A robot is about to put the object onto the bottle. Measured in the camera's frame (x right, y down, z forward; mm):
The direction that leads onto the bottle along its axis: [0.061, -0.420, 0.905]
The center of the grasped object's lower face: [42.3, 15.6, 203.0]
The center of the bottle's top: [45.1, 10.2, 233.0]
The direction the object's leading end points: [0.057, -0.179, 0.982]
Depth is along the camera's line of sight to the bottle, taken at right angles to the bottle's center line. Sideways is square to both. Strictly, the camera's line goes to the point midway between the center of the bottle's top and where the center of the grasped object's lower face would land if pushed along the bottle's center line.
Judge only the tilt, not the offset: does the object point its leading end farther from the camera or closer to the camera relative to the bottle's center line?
farther
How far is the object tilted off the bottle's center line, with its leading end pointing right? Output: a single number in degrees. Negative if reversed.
-4
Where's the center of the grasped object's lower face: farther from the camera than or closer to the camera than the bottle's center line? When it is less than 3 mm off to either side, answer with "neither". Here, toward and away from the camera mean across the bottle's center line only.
closer
